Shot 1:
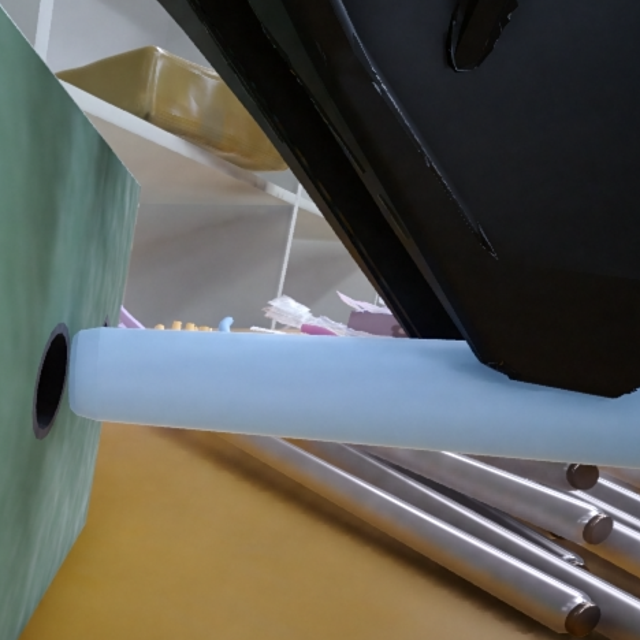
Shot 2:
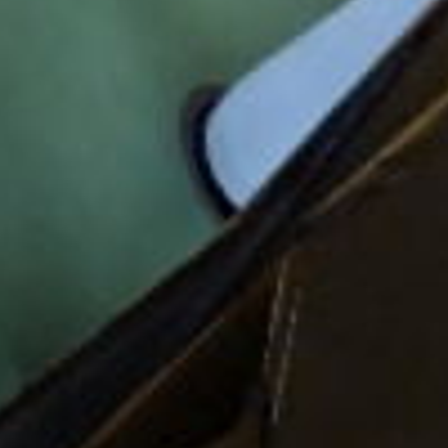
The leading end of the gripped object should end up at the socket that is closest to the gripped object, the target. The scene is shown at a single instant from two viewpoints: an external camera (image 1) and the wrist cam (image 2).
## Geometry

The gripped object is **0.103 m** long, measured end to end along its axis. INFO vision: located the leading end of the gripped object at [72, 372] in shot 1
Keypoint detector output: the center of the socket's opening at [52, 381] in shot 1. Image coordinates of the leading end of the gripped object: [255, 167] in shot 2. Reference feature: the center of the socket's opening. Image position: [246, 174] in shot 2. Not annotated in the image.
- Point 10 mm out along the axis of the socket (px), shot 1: [125, 396]
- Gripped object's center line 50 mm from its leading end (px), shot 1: [523, 400]
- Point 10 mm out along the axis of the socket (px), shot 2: [335, 126]
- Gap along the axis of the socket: 2 mm
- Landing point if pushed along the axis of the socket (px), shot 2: [235, 178]
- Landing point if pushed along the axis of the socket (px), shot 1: [56, 368]
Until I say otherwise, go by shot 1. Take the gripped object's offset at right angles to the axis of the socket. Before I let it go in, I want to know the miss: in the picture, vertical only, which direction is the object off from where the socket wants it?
Up
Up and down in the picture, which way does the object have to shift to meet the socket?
Down
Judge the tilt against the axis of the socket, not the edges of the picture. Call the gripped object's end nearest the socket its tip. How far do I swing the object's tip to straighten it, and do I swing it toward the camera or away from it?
6.6°, away from the camera
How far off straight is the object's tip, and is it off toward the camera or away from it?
6.6°, toward the camera
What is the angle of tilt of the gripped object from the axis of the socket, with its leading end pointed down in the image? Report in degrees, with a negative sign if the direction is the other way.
7.8
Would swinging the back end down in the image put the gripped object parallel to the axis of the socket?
Yes
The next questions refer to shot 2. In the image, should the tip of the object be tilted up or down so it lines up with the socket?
up
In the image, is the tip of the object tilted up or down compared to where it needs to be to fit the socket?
down
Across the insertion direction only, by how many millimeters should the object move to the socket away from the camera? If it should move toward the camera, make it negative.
+2 mm
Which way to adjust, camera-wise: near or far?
Far.
